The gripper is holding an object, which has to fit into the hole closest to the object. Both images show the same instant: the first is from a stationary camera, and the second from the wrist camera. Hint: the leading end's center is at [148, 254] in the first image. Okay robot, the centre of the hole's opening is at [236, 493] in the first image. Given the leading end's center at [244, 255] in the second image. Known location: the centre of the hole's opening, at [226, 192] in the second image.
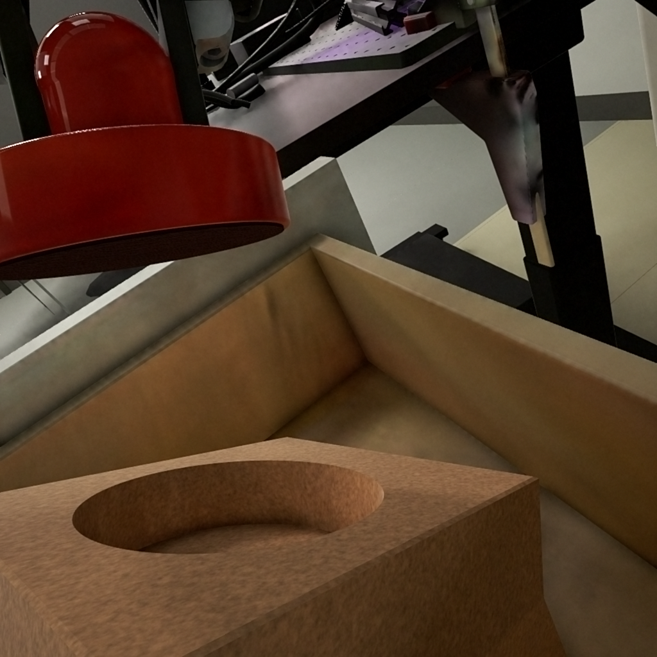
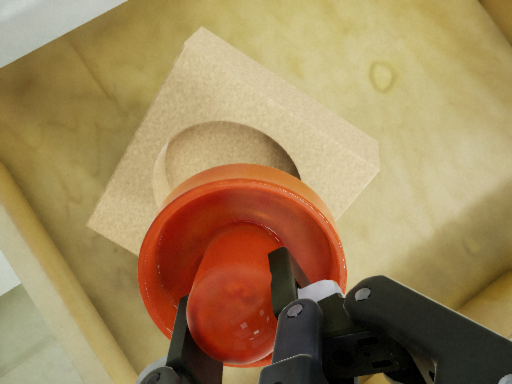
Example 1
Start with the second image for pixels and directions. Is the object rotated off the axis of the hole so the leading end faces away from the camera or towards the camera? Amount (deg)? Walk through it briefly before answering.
If it were straight, the object would be seen about 37° from end-on
It's seen about 25° from end-on
Its tail end leans 37 - 25 = 12° towards the camera, so its leading end points away from the camera
=> Away, 12 degrees

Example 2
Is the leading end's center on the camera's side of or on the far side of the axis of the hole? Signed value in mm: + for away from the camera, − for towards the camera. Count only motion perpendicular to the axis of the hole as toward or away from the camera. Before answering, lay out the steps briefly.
The second image: leading end at [244, 255], hole at [226, 192]
The first image: leading end at [148, 254], hole at [236, 493]
Let g be the gap along the axis, d the offset away from the second image's camera, and s the offset to the right in the second image
s ≈ 16.4 mm
In the second image it looks 19.8 mm out along the axis: 0.52 g + 0.85 d - 0.05 s = 19.8
In the first image it looks 59.9 mm out along the axis: 0.96 g + 0.2 d + 0.18 s = 59.9
Solving: g = 62.2 mm, d = -13.8 mm
=> -13.8

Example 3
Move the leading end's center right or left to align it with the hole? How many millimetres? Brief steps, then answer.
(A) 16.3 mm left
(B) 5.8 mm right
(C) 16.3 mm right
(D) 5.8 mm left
Leading end at [244, 255], hole at [226, 192]
Gap along the axis ≈ 62.0 mm
Pushed straight in, it lands at [266, 181]
Its miss has a component of 33.5 px right
Scale that way ≈ 2.05 px/mm
Offset = 33.5 / 2.05 = 16.3 mm
=> A

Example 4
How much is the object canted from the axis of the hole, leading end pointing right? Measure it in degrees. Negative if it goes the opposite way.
-4

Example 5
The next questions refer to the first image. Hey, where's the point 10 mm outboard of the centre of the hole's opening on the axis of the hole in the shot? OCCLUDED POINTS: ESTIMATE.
[236, 454]

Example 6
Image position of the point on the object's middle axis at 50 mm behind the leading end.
[102, 52]

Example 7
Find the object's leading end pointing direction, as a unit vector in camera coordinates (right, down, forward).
[0.19, 0.98, 0.11]

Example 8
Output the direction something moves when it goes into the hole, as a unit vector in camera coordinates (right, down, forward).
[0.02, 1.00, -0.04]

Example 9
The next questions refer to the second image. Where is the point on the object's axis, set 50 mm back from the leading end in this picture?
[236, 325]

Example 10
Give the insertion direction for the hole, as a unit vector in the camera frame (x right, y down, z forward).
[0.15, -0.48, 0.86]

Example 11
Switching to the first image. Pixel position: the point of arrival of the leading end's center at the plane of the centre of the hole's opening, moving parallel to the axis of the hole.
[150, 499]

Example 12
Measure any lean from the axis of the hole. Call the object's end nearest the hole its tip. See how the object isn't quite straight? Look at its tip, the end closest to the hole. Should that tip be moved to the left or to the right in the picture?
Left

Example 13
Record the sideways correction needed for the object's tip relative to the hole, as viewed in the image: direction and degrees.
Left, 11°
